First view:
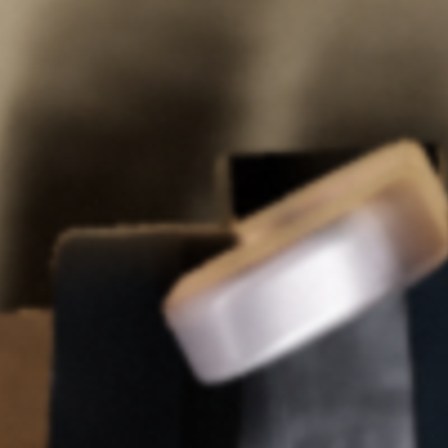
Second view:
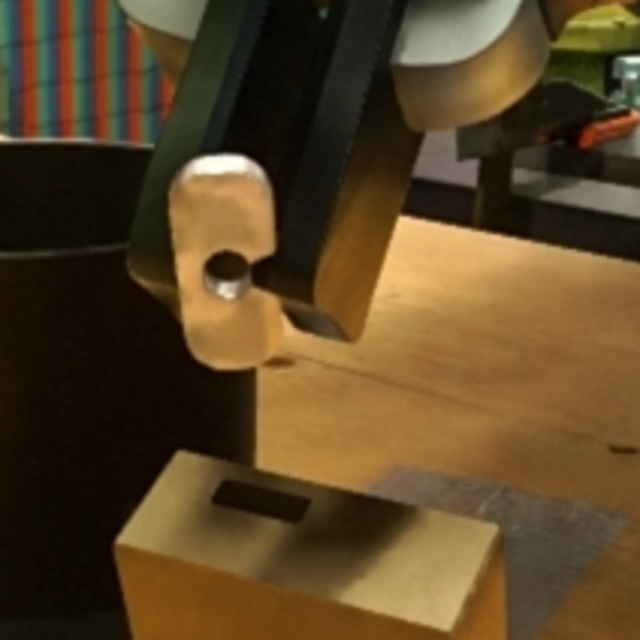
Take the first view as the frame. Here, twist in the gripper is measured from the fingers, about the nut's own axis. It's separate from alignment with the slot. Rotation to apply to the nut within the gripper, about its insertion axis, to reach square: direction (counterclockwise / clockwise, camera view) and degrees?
clockwise, 24.5°

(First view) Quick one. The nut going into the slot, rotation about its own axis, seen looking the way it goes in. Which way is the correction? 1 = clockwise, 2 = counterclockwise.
1

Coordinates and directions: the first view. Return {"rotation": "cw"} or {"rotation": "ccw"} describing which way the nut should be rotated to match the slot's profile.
{"rotation": "cw"}
